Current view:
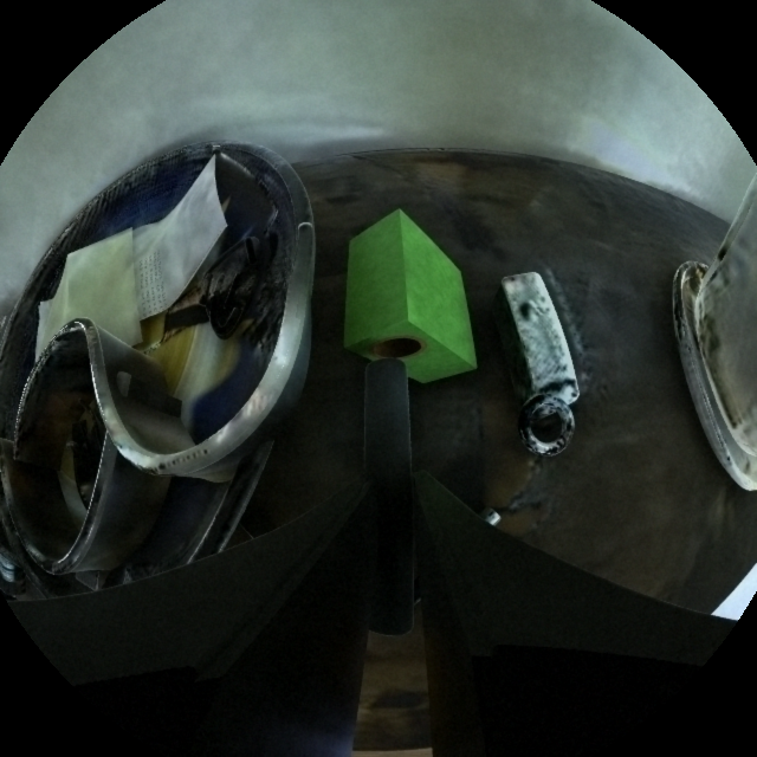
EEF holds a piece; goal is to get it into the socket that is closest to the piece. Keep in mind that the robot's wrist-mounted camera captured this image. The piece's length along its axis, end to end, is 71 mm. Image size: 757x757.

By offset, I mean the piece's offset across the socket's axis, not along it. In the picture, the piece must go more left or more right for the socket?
More right
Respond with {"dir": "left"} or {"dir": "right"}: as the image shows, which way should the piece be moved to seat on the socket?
{"dir": "right"}
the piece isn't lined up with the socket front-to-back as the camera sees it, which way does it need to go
back, away from the camera
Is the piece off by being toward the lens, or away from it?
Toward the lens, 3.2 mm.
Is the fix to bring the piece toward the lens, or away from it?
Away from the lens, 3.2 mm.
